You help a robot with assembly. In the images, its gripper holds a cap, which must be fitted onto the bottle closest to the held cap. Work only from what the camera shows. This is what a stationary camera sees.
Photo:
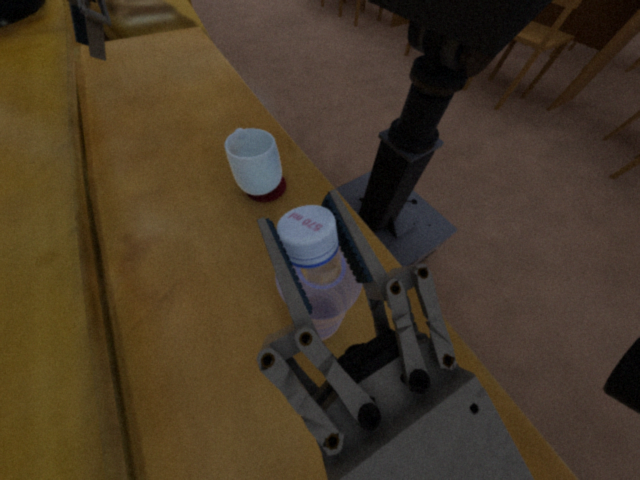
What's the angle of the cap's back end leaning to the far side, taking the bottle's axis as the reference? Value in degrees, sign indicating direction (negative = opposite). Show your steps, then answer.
Lower end at (311, 247)
20 mm back along its center line: (305, 222)
If it were straight, that would be at (311, 230)
The difference has a component of 8.8 px to the far side
At about 1.55 px/mm, that's 8.8 / 1.55 = 5.7 mm
Its back end leans asin(5.7 / 20) = 17° that way, so its lower end points to the near side
Answer: +17
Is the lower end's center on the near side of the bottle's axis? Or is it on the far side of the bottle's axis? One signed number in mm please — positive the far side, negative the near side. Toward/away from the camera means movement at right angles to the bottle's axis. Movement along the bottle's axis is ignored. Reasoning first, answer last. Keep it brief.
Lower end at (311, 247), bottle at (320, 255)
Gap along the axis ≈ 6.9 mm
Pushed straight on, it lands at (311, 252)
Its miss has a component of 3.6 px to the far side
Scale that way ≈ 1.41 px/mm
Offset = 3.6 / 1.41 = 2.6 mm
Answer: +2.6
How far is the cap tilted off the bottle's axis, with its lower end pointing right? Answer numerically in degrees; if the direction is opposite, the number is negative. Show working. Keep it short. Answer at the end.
Lower end at (311, 247)
20 mm back along its center line: (305, 222)
If it were straight, that would be at (311, 230)
The difference has a component of 6.0 px left
At about 1.84 px/mm, that's 6.0 / 1.84 = 3.3 mm
Its back end leans asin(3.3 / 20) = 9° that way, so its lower end points right
Answer: +9
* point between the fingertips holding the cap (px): (297, 212)
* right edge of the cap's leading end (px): (338, 244)
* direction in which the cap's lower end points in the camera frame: [0.15, 0.71, 0.69]
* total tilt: 19°
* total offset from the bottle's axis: 6.0 mm
